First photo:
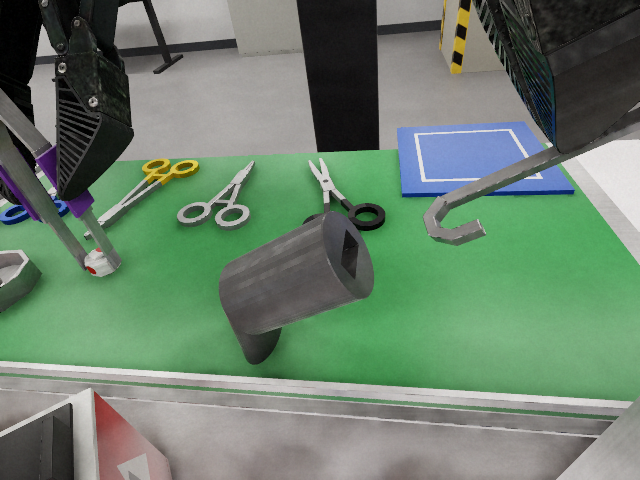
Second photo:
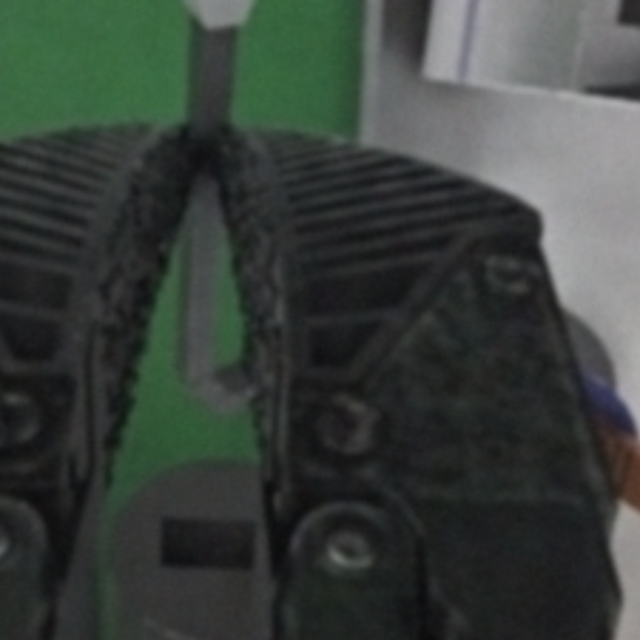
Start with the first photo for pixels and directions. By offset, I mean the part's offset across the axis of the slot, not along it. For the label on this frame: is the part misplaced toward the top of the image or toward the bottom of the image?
Bottom
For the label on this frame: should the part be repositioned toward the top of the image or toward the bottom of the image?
Top
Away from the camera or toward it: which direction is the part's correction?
Toward the camera.
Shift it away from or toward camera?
Toward
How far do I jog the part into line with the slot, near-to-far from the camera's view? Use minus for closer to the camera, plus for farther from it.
-2.3 mm
